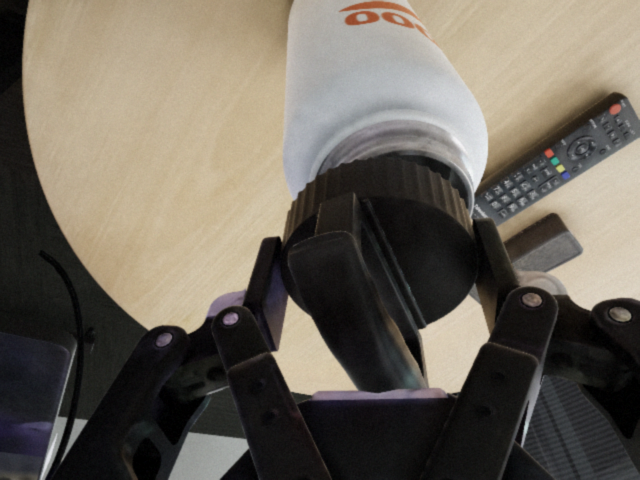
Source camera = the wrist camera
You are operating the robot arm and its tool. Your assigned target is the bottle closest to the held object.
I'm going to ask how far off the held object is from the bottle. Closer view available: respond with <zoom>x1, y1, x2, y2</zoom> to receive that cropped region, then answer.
<zoom>220, 120, 570, 470</zoom>
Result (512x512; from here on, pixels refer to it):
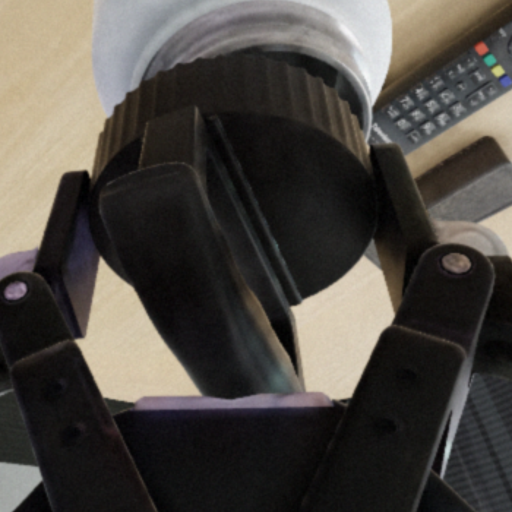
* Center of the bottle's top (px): (261, 140)
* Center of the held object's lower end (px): (227, 168)
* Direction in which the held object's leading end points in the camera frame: [0.06, -0.67, 0.74]
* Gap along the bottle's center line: 6.3 mm
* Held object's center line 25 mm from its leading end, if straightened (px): (242, 239)
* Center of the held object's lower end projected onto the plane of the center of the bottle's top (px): (224, 152)
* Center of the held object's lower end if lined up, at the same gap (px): (265, 155)
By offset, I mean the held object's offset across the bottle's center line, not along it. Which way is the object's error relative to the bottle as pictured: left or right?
Left
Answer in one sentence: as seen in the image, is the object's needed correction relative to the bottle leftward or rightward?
Its needed correction is rightward.
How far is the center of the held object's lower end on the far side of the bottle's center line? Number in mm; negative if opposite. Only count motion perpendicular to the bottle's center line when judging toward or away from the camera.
1.2
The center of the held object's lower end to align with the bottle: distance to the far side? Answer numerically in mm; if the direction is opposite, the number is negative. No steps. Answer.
-1.2
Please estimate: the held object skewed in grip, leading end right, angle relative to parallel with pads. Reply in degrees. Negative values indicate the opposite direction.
0
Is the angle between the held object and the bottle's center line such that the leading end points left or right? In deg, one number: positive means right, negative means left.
6
